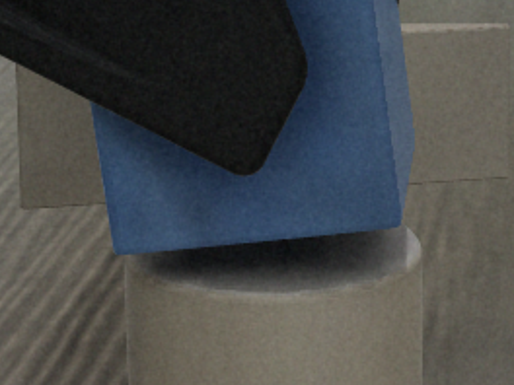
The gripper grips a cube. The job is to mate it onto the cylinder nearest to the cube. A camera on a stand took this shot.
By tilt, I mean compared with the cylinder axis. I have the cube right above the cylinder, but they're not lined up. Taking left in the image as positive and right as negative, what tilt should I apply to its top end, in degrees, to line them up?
-7°
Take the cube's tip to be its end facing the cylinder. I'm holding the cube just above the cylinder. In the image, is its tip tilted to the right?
Yes
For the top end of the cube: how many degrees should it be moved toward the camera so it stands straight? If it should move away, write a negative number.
+2°
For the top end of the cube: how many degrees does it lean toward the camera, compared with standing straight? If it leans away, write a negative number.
-2°
